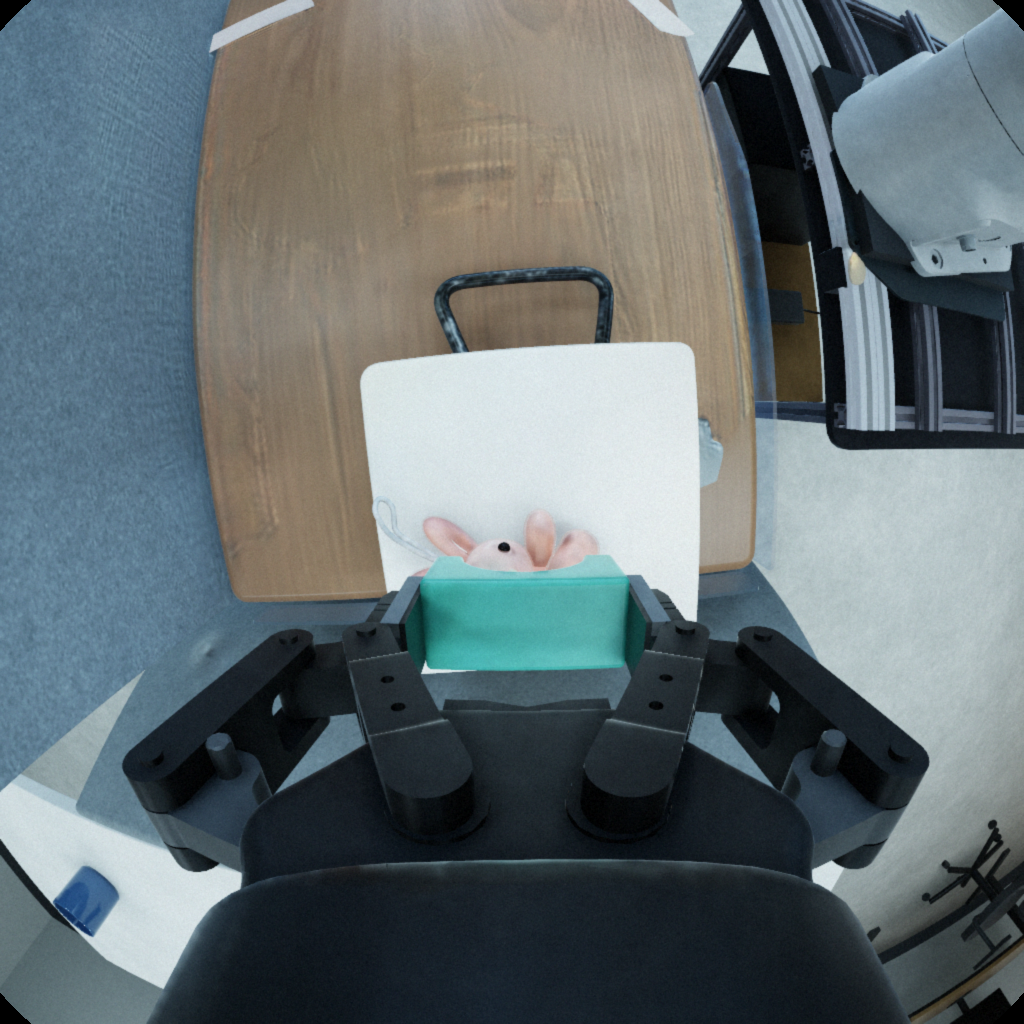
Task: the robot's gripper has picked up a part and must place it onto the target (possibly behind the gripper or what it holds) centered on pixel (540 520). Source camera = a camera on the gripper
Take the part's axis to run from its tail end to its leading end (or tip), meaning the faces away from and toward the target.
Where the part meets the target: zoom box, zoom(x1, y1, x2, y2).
zoom(160, 150, 790, 780)
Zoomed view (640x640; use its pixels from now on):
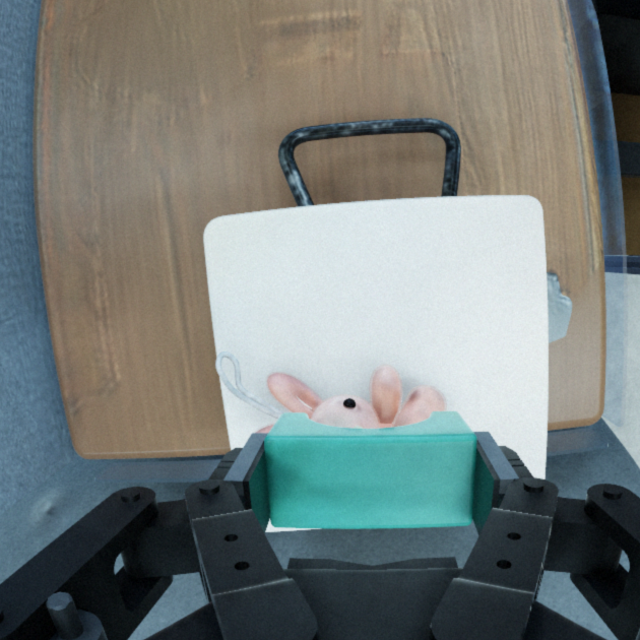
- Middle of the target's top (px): [386, 375]
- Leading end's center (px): [370, 452]
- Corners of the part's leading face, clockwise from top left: [280, 411], [458, 409], [455, 489], [285, 491]
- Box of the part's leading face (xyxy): [280, 409, 458, 491]
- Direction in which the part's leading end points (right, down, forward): [0.01, -0.15, 0.99]
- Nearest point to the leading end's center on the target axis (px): [392, 411]
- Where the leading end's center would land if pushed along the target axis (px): [369, 408]
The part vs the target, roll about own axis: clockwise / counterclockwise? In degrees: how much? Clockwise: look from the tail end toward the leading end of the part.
Clockwise, 4 degrees
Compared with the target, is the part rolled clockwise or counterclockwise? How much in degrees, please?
Clockwise, 4 degrees
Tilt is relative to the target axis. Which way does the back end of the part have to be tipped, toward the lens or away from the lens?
Away from the lens
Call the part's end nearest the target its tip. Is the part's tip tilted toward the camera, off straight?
No.
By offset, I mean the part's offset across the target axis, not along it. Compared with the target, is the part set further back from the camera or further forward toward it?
Further back
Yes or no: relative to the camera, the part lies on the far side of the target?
Yes
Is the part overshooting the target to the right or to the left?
left
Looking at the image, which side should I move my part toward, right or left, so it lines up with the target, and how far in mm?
Right, 9 mm
